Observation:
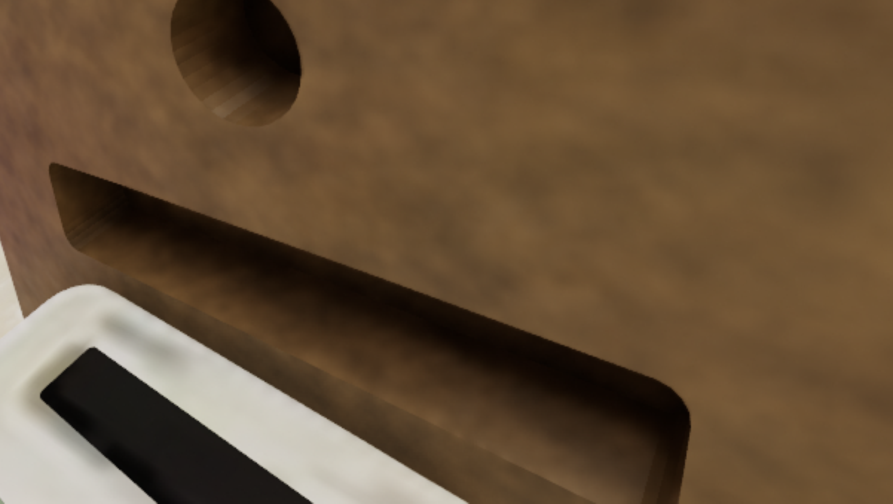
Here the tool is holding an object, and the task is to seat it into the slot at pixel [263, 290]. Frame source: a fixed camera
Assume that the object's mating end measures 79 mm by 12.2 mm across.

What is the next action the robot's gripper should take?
Tilt the object's rear end 7° nearer to the camera, pivoting on its leading end. Move the object 10.4 mm to the left and 10.3 mm nearer to the camera. Then slide it straight in.
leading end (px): [277, 408]
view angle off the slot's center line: 54°
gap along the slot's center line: 4.0 mm
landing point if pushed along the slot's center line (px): [294, 387]
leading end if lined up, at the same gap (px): [244, 309]
